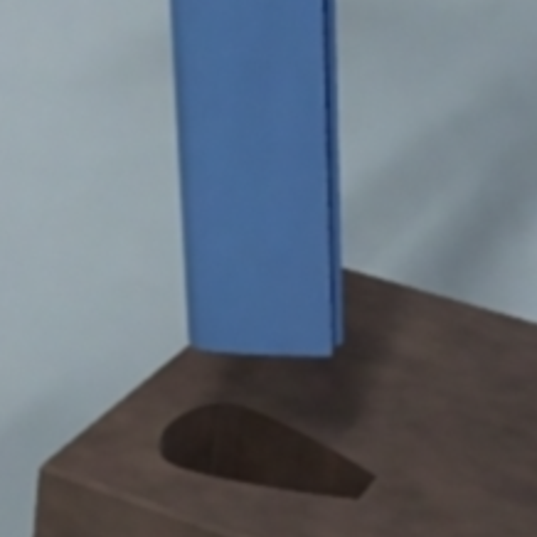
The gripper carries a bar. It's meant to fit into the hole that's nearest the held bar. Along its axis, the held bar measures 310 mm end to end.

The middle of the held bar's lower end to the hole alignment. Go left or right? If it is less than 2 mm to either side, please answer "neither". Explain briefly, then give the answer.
Lower end at (264, 338), hole at (267, 454)
Gap along the axis ≈ 9.7 mm
Pushed straight in, it lands at (250, 442)
Its miss has a component of 18.5 px left
Scale that way ≈ 12.03 px/mm
Offset = 18.5 / 12.03 = 1.5 mm
Answer: neither

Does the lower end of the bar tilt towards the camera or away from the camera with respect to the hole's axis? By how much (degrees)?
Towards, 1°

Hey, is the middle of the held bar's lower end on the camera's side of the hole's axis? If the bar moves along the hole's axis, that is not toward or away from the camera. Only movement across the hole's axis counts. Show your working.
Lower end at (264, 338), hole at (267, 454)
Gap along the axis ≈ 9.7 mm
Pushed straight in, it lands at (250, 442)
Its miss has a component of 9.2 px away from the camera
Scale that way ≈ 5.93 px/mm
Offset = 9.2 / 5.93 = 1.6 mm
Answer: No

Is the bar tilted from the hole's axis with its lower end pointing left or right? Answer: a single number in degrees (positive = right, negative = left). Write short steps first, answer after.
Lower end at (264, 338)
20 mm back along its center line: (255, 104)
If it were straight, that would be at (295, 107)
The difference has a component of 40.2 px left
At about 12.84 px/mm, that's 40.2 / 12.84 = 3.1 mm
Its back end leans asin(3.1 / 20) = 9° that way, so its lower end points right
Answer: 9
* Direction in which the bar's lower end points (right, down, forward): [0.05, 0.94, 0.33]
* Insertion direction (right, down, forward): [-0.11, 0.93, 0.35]
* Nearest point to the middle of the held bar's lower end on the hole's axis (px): (281, 349)
